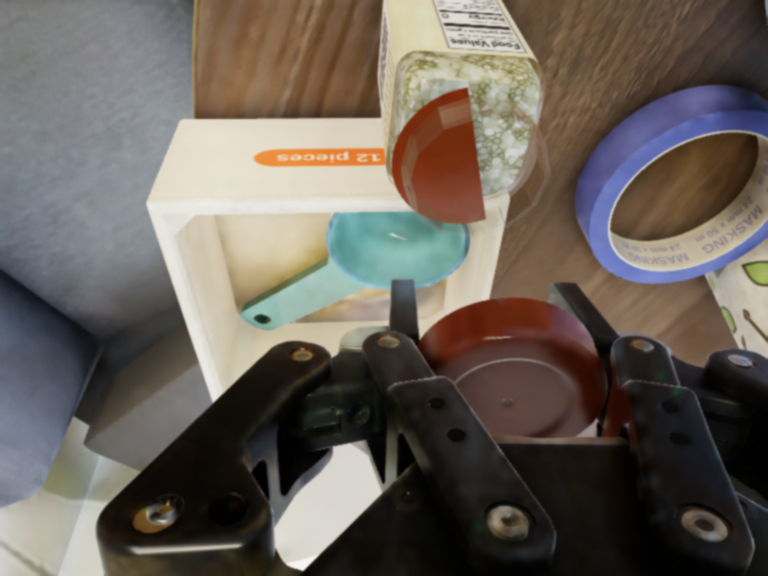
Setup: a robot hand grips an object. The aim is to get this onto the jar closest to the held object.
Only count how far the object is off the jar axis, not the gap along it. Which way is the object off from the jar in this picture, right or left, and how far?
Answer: Left, 6.7 mm
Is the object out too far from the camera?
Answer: Yes
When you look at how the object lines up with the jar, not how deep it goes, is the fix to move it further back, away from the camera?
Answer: No
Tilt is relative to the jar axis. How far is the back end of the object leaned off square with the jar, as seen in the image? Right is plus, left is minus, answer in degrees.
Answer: -2°
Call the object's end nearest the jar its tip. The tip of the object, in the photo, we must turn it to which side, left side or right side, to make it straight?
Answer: left
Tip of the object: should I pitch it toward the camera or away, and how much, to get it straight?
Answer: Toward, 7°
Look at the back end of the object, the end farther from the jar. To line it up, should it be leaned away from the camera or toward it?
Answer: Away
